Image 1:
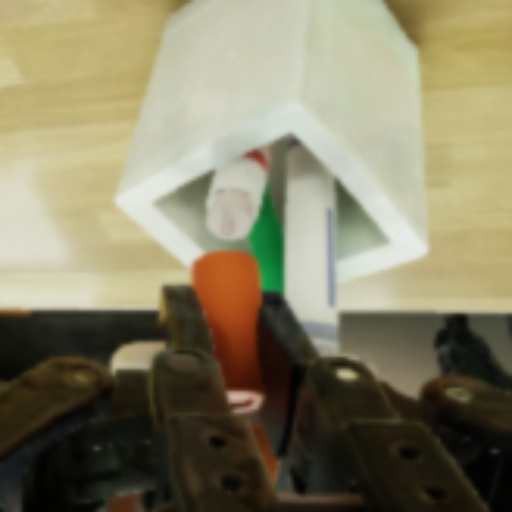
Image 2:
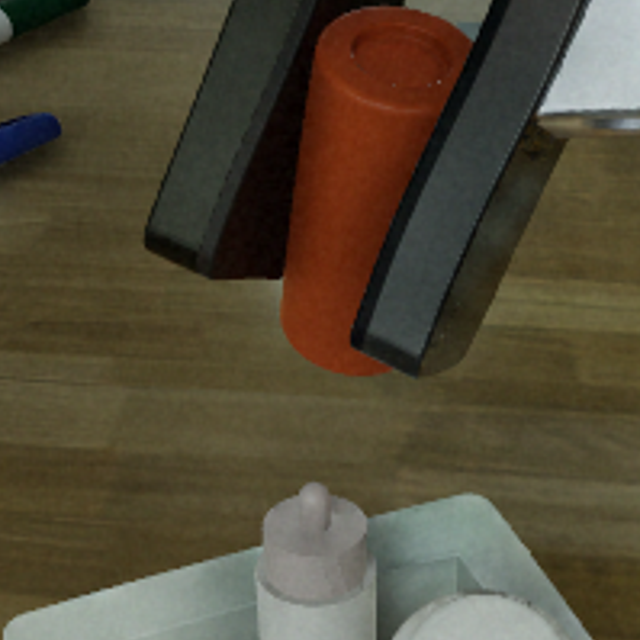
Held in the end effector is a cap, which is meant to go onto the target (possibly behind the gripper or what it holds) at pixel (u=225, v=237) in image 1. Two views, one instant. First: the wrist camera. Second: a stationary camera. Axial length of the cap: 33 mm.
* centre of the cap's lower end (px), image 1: [224, 266]
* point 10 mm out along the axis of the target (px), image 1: [220, 267]
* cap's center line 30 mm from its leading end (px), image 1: [232, 389]
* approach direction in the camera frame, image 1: [0.22, -0.75, 0.62]
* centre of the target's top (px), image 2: [314, 487]
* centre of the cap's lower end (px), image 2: [353, 321]
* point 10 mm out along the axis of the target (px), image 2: [311, 419]
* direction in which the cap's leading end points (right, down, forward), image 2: [-0.13, 0.56, 0.82]
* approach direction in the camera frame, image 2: [0.00, 0.72, 0.69]
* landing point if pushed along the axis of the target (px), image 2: [353, 440]
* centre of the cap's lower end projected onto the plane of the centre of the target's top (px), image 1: [233, 214]
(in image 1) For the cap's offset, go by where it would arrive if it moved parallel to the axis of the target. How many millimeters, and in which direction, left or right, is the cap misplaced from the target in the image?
1 mm, right
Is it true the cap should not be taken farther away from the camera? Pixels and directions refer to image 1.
No
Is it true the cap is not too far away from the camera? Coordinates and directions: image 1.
Yes
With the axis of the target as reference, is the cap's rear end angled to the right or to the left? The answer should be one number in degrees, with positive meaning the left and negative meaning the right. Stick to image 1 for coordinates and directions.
-11.3
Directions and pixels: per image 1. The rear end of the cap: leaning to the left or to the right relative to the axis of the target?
right
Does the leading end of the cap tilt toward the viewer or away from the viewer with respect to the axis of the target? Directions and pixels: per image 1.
toward
